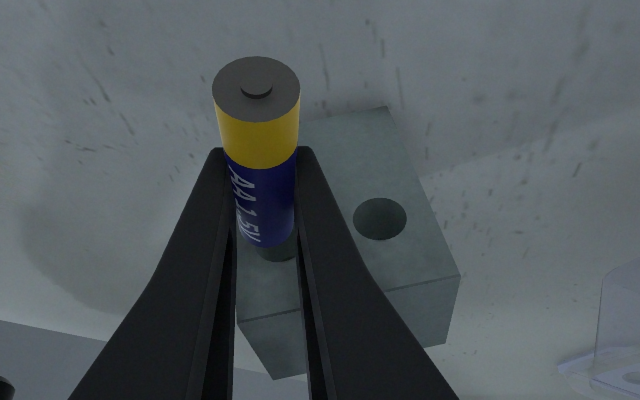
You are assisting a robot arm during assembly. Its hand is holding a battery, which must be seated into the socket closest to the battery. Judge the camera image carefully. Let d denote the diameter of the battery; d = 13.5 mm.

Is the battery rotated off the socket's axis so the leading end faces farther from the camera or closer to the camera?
farther
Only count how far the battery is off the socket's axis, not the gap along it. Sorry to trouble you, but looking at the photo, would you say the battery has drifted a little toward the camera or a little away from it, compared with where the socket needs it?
toward
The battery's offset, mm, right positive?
-2.2 mm
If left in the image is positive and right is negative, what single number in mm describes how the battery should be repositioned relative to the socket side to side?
-2.2 mm
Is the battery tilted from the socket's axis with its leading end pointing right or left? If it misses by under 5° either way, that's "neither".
left
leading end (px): x=266, y=223
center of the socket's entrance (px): x=281, y=239
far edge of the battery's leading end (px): x=259, y=200
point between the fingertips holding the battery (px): x=263, y=162
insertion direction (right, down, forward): [0.13, 0.64, 0.76]
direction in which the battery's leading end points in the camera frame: [-0.08, 0.48, 0.87]
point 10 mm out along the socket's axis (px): x=273, y=216
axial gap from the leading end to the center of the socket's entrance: 10.4 mm
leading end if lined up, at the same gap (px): x=273, y=215
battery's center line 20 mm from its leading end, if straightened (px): x=246, y=168
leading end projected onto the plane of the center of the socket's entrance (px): x=274, y=246
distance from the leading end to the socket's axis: 2.7 mm
